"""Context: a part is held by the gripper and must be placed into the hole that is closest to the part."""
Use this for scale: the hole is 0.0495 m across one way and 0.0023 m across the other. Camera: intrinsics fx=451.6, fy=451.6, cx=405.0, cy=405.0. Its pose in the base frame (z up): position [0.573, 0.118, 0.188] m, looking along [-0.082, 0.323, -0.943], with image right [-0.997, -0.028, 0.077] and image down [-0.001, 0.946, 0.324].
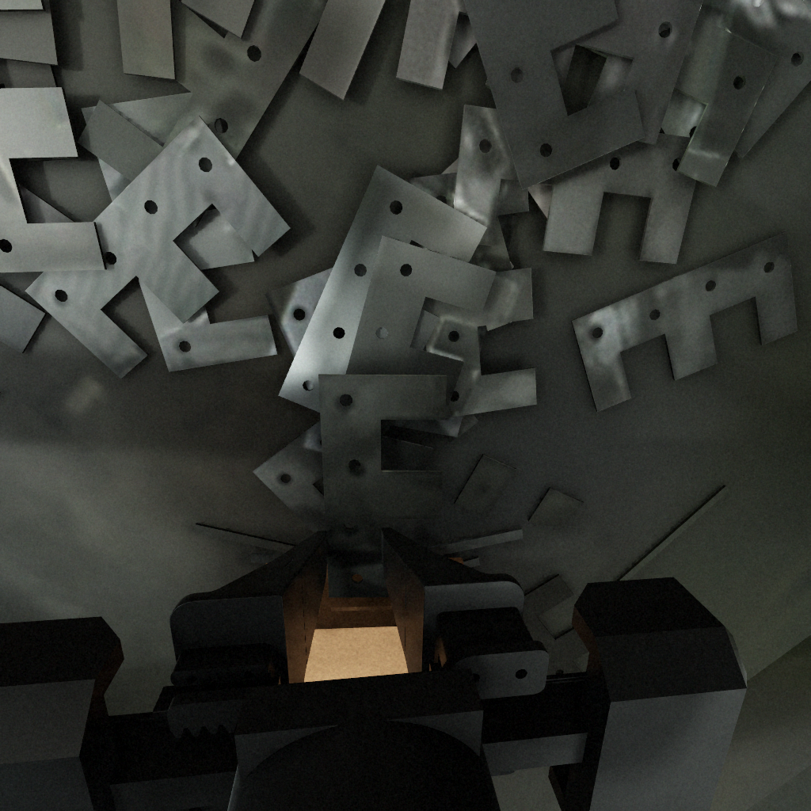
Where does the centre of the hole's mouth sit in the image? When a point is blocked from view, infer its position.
(383, 607)

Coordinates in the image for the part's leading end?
(383, 596)

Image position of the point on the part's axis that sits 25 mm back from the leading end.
(383, 548)

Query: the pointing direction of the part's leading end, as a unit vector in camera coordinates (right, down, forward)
[-0.01, 0.95, 0.30]

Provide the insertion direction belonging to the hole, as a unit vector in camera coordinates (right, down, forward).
[-0.03, 0.95, 0.32]

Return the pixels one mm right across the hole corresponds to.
2.1

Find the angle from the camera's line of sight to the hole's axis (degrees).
47

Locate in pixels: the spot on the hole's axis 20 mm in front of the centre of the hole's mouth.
(384, 572)

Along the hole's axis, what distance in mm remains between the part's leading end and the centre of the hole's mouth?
11 mm

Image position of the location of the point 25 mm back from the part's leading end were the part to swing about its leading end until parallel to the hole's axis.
(384, 549)

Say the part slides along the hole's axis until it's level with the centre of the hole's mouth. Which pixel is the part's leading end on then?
(383, 616)

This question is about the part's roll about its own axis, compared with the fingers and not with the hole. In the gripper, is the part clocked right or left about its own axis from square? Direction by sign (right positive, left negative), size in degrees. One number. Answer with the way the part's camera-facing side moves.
-6

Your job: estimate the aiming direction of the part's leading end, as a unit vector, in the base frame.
[-0.01, 1.00, 0.02]

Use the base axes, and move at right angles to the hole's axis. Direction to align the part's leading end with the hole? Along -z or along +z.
-z

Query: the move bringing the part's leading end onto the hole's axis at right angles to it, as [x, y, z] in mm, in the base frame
[-0.5, 0.0, -5.5]

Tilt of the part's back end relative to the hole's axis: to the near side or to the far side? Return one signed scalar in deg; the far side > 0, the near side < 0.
1

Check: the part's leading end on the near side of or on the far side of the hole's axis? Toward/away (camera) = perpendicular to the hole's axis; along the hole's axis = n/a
Near side

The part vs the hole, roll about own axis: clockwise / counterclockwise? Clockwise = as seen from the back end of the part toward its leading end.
Clockwise

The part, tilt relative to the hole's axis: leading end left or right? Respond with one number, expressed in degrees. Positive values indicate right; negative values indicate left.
1
